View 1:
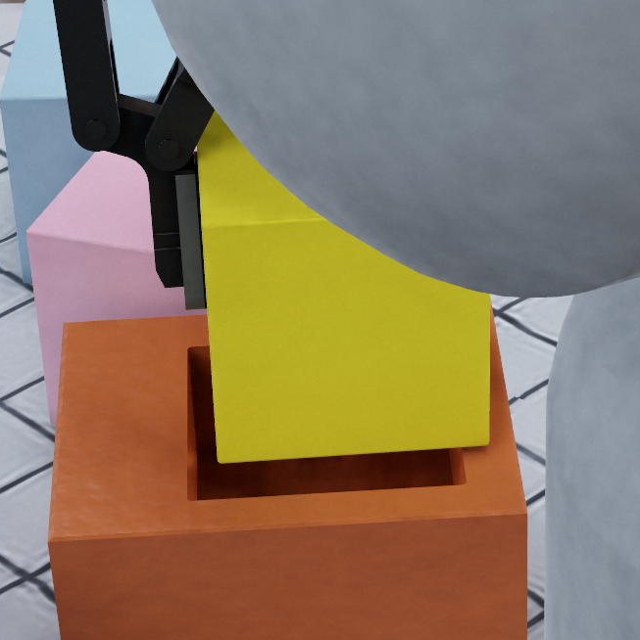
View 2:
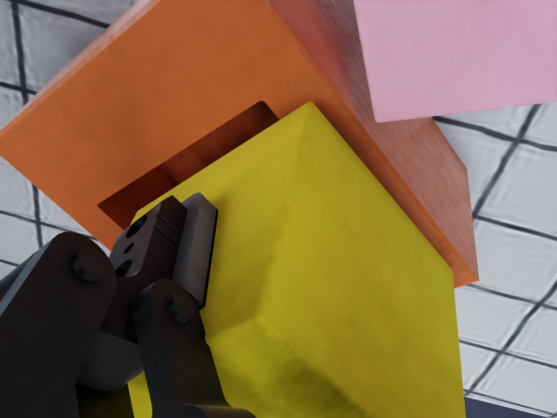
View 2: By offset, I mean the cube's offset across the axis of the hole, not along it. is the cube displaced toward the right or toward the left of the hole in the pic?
toward the right
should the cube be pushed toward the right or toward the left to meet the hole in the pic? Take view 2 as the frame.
toward the left
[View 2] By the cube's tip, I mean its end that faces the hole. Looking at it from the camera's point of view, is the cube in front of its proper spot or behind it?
front
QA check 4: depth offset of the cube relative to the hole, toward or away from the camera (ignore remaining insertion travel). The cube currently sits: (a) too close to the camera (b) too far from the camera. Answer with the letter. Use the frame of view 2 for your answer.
a
